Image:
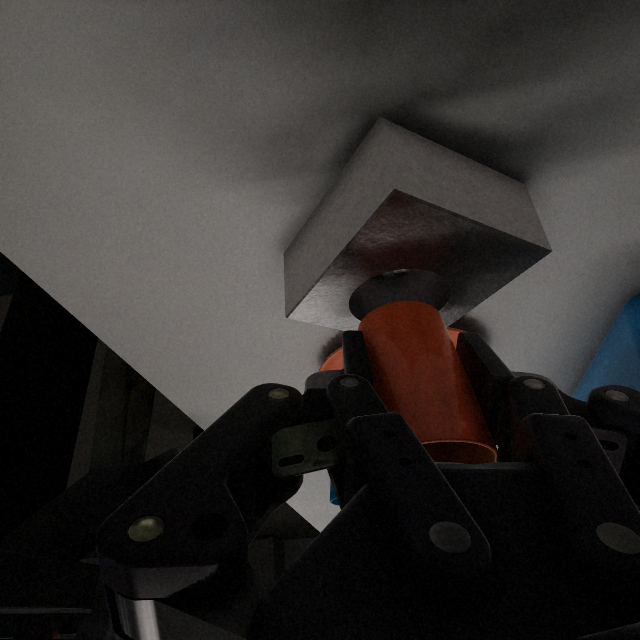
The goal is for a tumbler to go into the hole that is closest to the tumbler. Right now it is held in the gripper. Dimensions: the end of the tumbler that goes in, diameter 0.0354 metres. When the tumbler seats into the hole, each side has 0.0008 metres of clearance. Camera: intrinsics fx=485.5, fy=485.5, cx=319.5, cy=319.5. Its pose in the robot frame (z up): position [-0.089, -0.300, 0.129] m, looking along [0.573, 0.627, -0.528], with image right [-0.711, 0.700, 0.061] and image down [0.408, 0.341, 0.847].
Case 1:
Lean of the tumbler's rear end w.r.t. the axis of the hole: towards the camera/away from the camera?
Towards
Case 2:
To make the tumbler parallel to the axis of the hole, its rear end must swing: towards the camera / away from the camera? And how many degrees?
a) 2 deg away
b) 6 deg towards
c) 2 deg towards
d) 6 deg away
d
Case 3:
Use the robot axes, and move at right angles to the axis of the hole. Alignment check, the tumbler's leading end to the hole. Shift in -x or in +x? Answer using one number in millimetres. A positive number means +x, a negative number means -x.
-3.1
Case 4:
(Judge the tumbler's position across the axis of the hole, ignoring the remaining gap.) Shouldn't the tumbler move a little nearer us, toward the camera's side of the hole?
Yes
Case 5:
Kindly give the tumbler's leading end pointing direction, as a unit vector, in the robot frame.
[0.07, 0.07, -0.99]
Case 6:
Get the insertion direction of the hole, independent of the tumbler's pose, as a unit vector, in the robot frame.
[0.00, 0.00, -1.00]
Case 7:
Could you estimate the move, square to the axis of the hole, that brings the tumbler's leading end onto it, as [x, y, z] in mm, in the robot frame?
[-3.1, -1.9, 0.0]
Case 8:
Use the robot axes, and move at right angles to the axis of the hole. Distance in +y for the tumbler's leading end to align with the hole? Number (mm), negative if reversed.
-1.9
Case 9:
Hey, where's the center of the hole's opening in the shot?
(399, 300)
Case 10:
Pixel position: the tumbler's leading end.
(399, 326)
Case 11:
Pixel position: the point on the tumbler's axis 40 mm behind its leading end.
(420, 429)
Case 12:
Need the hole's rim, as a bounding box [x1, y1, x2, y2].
[348, 269, 450, 326]
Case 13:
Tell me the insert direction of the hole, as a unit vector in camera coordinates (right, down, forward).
[-0.06, -0.85, 0.53]
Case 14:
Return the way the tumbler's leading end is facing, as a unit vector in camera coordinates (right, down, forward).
[-0.06, -0.79, 0.61]
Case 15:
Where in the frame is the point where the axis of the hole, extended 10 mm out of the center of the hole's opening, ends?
(403, 323)
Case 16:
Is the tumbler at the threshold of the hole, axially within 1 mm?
No
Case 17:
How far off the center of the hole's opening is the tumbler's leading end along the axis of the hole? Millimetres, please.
9.0 mm
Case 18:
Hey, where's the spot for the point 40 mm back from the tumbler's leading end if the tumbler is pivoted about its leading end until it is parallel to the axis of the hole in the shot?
(417, 434)
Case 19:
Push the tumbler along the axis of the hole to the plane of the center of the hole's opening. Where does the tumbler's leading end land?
(395, 305)
